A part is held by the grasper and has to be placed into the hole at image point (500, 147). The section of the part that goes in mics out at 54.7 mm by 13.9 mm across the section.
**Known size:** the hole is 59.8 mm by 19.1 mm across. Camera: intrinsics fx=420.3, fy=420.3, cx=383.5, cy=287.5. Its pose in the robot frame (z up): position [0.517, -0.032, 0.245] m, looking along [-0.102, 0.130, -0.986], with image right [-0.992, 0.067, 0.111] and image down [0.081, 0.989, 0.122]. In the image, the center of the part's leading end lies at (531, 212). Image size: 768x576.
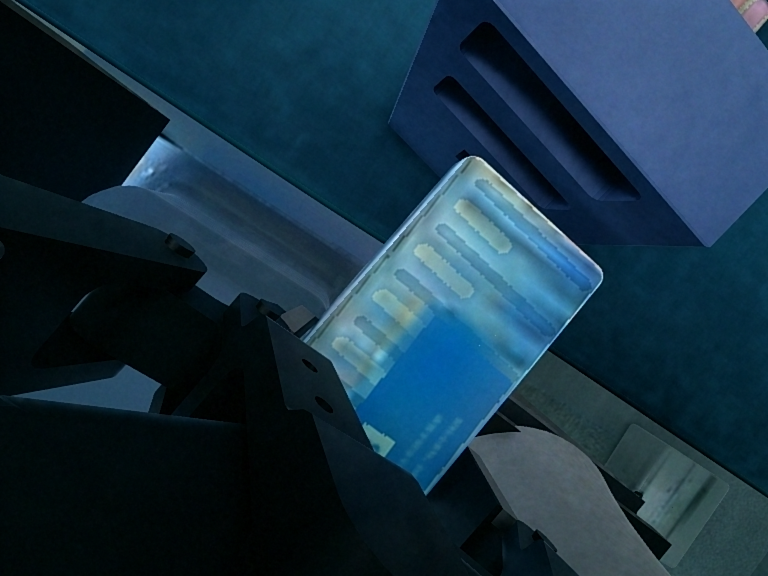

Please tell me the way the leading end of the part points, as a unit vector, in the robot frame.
[-0.71, -0.70, -0.06]

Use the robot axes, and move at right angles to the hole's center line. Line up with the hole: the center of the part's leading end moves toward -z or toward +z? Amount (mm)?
19.0 mm -z

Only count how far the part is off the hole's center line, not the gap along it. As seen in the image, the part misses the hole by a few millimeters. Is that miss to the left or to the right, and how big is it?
To the right, 21.2 mm

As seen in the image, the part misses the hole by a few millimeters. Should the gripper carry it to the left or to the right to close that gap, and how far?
To the left, 21.2 mm

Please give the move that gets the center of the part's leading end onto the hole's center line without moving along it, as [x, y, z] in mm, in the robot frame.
[11.8, -13.1, -19.0]

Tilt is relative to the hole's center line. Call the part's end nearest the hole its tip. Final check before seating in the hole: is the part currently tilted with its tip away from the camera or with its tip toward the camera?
It is tilted with its tip 3° away from the camera.

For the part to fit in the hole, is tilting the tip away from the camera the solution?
No

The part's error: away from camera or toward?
Toward the camera.

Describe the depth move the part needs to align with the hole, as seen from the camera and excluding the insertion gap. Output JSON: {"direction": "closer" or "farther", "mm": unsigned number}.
{"direction": "farther", "mm": 14.9}

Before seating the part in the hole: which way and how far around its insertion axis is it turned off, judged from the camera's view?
counterclockwise 6°

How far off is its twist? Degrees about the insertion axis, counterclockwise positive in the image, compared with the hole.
+6

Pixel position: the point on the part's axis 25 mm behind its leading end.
(477, 275)

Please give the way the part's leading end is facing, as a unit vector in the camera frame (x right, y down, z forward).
[0.65, -0.76, 0.04]

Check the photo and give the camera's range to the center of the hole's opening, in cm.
15.4 cm

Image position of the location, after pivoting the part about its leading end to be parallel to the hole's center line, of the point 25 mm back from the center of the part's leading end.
(473, 272)

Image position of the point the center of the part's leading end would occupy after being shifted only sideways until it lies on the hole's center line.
(471, 178)

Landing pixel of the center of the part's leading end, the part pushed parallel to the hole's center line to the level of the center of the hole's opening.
(564, 178)
